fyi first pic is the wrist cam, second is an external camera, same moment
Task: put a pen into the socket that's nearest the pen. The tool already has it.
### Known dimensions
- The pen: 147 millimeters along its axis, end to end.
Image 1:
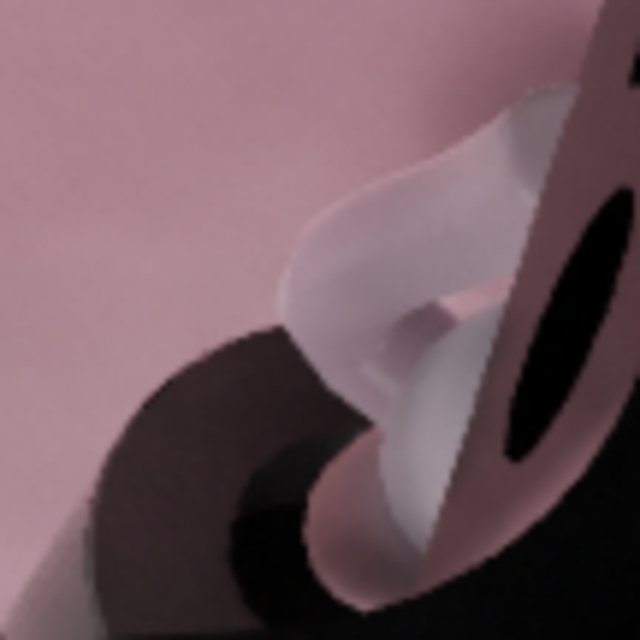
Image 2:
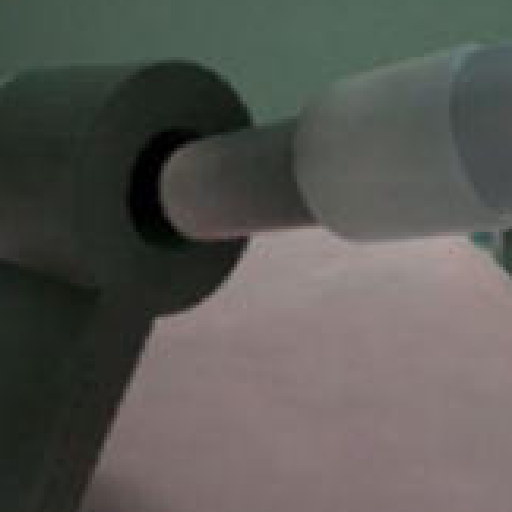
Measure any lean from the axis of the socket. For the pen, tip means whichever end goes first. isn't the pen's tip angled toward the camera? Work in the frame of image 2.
no
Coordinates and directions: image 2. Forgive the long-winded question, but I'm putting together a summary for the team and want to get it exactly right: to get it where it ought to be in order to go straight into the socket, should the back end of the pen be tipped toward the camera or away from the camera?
Away
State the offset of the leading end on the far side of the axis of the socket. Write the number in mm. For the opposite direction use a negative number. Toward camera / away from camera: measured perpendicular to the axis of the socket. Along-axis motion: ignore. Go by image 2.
-1.0
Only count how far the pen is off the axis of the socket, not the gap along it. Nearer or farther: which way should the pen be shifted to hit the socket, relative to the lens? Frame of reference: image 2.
Farther
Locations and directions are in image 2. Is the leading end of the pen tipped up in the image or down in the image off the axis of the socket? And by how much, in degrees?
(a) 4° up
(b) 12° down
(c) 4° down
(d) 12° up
b
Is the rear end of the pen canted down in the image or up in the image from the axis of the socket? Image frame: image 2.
Up
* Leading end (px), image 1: (391,528)
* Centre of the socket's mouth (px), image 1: (357,544)
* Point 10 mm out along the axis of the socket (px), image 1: (414,470)
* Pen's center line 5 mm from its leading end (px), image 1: (415,510)
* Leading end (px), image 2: (191,193)
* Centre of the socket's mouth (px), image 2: (177,190)
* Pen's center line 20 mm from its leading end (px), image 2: (336,168)
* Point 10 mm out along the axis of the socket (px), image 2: (242,200)
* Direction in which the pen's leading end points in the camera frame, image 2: [-0.74, 0.08, 0.67]
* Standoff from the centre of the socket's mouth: 3.3 mm
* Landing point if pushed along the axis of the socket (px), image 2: (170,189)
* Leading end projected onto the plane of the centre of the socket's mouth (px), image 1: (373,552)
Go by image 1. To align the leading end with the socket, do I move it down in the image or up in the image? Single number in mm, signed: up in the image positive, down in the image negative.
+0.2
